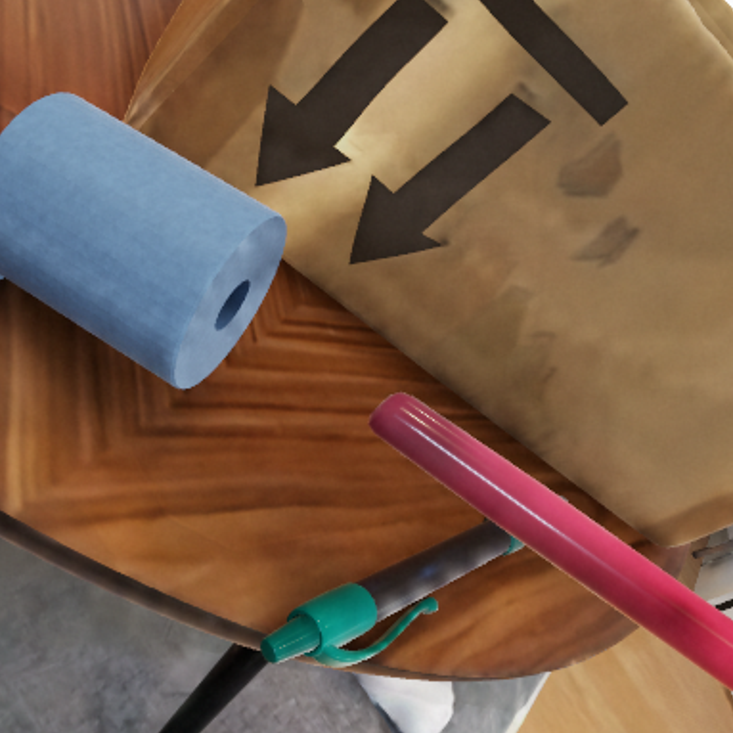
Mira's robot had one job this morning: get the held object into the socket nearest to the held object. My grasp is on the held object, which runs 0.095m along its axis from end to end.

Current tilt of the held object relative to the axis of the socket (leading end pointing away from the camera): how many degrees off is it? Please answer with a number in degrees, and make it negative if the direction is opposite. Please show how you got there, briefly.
Leading end at (376, 405)
50 mm back along its center line: (627, 584)
If it were straight, that would be at (644, 570)
The difference has a component of 4.5 px away from the camera
At about 1.93 px/mm, that's 4.5 / 1.93 = 2.3 mm
Its rear end leans asin(2.3 / 50) = 3° that way, so its leading end points toward the camera
=> -3

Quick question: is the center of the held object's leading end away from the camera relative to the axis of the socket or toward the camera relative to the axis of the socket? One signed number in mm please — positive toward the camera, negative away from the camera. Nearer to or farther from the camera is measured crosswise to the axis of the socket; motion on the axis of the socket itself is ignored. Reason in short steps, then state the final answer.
Leading end at (376, 405), socket at (232, 305)
Gap along the axis ≈ 30.5 mm
Pushed straight in, it lands at (229, 314)
Its miss has a component of 2.3 px away from the camera
Scale that way ≈ 1.52 px/mm
Offset = 2.3 / 1.52 = 1.5 mm
=> -1.5
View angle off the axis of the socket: 74°
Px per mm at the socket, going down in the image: 5.7
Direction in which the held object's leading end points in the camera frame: [-0.80, -0.59, 0.12]
